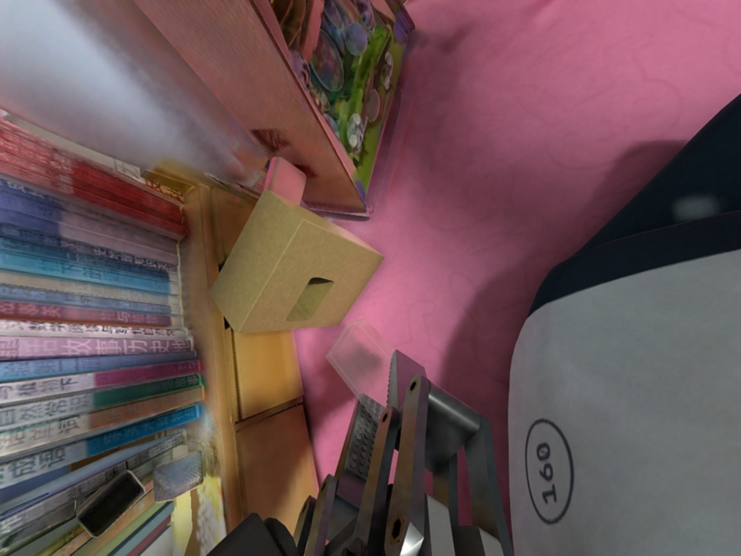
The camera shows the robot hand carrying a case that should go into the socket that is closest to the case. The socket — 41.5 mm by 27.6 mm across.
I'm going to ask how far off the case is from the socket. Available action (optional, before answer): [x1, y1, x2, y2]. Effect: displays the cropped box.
[220, 230, 410, 420]
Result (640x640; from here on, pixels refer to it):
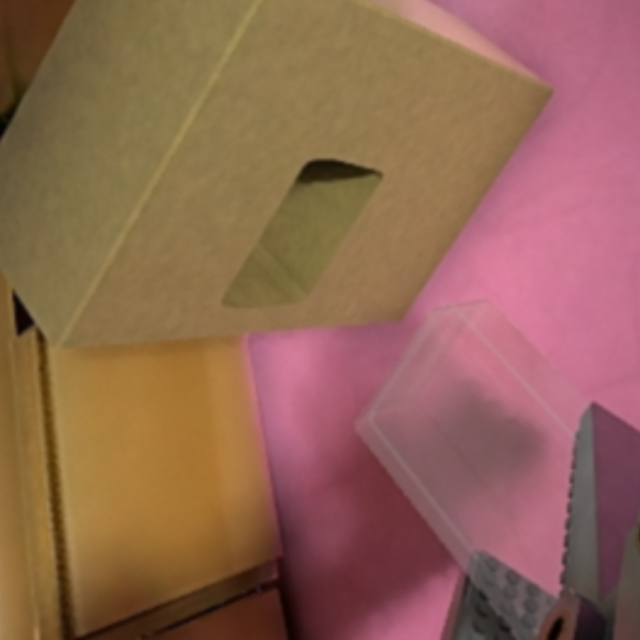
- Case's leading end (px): (418, 356)
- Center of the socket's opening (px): (305, 236)
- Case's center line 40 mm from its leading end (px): (537, 493)
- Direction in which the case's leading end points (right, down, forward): [-0.66, -0.61, 0.44]
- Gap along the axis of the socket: 34 mm
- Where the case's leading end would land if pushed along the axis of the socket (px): (331, 264)
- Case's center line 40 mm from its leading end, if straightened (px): (543, 486)

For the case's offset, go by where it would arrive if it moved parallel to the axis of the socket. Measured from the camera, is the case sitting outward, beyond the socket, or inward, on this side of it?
Outward

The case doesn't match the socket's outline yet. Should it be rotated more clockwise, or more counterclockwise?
It should be rotated more clockwise.

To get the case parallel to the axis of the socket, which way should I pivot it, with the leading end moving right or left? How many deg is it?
Left, 2.8°

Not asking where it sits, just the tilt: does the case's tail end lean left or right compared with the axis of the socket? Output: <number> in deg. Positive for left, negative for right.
2.8

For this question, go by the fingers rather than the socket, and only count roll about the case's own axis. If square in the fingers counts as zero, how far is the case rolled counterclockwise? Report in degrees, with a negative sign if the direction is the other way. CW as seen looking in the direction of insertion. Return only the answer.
1.3

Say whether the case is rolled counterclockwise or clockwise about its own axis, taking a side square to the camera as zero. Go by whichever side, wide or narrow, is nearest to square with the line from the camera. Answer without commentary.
Counterclockwise
